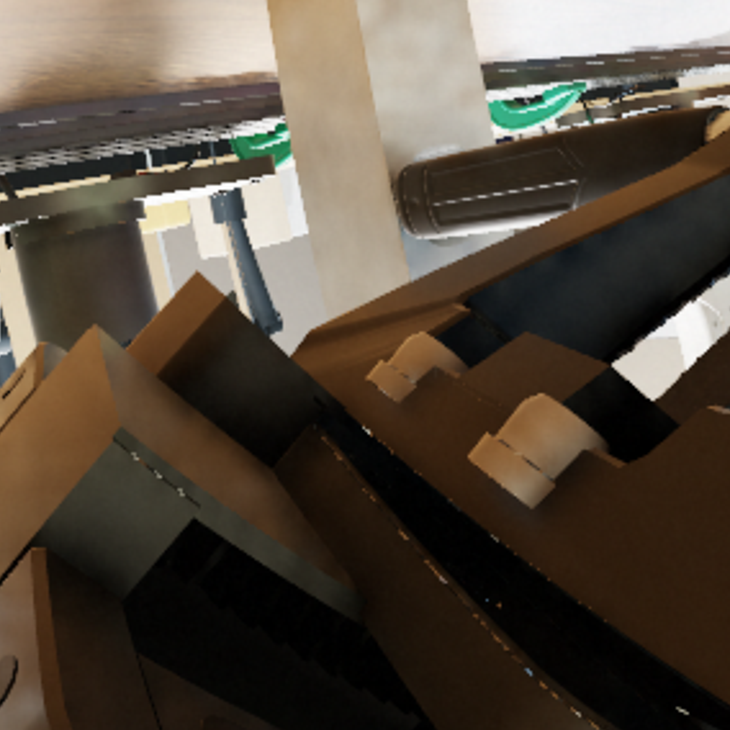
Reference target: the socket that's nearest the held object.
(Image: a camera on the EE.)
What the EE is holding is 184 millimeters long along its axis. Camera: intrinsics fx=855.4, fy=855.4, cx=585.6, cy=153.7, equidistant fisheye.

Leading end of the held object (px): [413, 201]
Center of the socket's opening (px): [448, 195]
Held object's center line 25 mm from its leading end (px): [484, 189]
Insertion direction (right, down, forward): [-0.67, 0.14, 0.73]
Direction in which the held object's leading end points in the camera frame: [-0.69, 0.14, 0.71]
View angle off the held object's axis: 32.7°
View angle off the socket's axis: 33.9°
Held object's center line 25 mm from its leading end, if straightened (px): [482, 189]
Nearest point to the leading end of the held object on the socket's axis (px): [448, 195]
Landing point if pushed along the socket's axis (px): [413, 201]

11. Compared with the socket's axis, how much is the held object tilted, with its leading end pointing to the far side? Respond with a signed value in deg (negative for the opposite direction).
-1.1

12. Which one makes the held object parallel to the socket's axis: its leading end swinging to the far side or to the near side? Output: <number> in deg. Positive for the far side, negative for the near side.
+1.1

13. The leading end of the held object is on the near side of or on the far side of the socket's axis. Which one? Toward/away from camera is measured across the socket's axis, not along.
Near side
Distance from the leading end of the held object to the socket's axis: 9.0 mm
